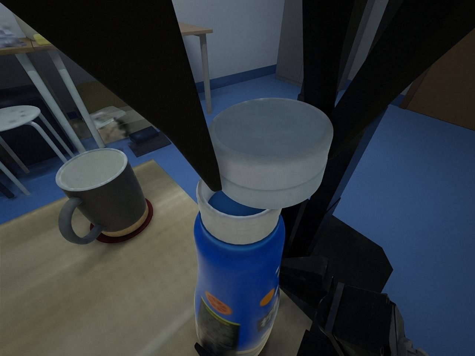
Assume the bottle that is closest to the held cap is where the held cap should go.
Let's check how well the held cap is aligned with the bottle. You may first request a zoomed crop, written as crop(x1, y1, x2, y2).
crop(150, 60, 410, 320)
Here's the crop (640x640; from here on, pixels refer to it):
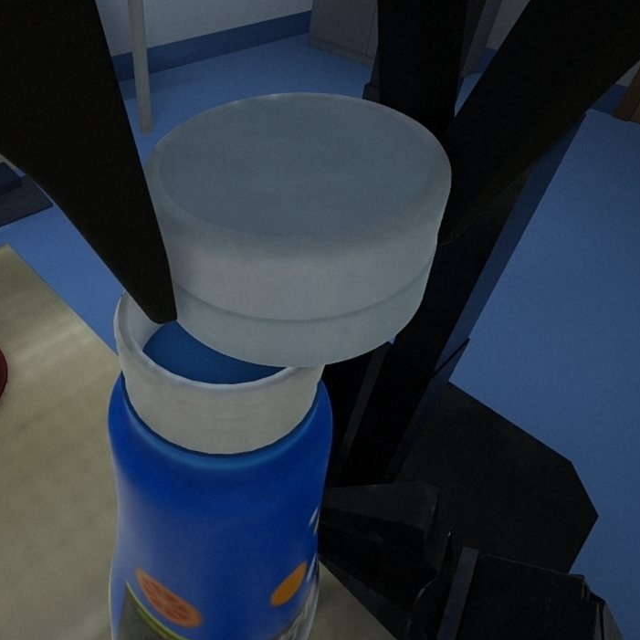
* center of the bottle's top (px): x=223, y=307
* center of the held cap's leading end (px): x=288, y=266
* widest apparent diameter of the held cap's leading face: 263 px
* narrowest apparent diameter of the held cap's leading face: 176 px
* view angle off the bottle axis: 45°
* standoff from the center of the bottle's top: 0.0053 m
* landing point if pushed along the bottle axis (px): x=285, y=290
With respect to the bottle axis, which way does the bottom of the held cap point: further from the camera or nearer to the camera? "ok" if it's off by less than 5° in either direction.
ok
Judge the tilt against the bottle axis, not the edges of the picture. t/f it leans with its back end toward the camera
true
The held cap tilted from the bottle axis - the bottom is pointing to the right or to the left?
right
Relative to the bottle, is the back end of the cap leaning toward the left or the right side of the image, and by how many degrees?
Toward the left side, 6 degrees
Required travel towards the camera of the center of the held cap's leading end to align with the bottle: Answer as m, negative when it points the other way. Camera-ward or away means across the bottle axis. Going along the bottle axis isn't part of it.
0.0054
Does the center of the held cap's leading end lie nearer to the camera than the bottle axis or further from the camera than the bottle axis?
further
